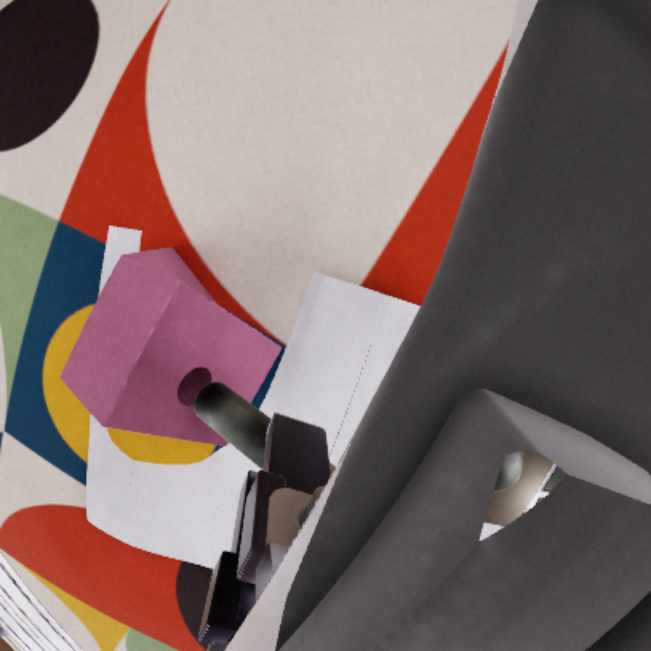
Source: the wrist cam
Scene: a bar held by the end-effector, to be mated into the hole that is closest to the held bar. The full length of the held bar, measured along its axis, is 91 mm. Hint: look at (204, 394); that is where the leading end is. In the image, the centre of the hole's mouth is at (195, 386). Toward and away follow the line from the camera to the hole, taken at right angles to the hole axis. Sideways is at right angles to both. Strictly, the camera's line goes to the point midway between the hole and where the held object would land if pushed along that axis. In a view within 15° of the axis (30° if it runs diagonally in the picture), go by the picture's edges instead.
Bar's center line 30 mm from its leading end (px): (262, 440)
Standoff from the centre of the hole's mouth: 0.0042 m
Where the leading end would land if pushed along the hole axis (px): (196, 389)
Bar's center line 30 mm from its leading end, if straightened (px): (262, 436)
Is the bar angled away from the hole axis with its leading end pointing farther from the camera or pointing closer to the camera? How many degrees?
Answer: Closer, 4°
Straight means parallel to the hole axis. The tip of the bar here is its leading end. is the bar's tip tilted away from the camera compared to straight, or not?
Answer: no
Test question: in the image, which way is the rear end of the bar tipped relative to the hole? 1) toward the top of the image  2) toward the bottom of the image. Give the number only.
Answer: 2
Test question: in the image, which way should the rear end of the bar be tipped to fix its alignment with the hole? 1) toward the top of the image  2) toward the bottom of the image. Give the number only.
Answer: 1
